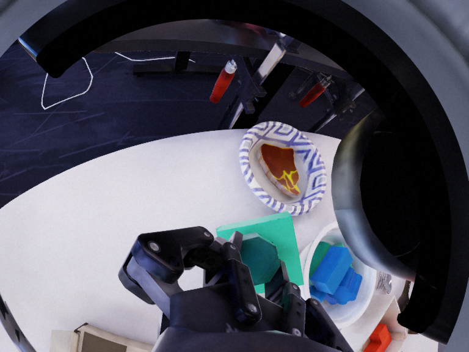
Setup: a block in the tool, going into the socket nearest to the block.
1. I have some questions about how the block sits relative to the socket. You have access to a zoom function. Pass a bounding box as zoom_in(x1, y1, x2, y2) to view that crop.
zoom_in(210, 200, 310, 300)
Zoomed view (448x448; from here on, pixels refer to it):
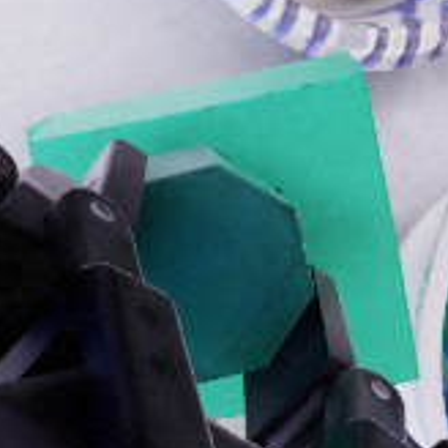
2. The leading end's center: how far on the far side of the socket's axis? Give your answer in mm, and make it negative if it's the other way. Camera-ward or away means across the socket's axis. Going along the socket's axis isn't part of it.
-2.7
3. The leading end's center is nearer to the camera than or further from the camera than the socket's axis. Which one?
nearer
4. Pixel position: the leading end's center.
(186, 238)
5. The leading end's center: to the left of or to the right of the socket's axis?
left
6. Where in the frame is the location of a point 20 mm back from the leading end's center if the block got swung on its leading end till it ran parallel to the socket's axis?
(179, 269)
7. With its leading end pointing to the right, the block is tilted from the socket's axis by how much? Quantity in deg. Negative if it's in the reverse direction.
-6
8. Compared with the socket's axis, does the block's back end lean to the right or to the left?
right
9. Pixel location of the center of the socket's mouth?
(197, 243)
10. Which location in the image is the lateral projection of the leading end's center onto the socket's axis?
(195, 252)
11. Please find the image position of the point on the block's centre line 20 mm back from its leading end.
(192, 257)
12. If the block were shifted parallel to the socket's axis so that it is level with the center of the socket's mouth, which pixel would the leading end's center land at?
(188, 230)
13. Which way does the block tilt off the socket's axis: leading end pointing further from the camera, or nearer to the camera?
further
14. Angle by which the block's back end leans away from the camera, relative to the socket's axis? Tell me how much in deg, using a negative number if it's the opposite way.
-8
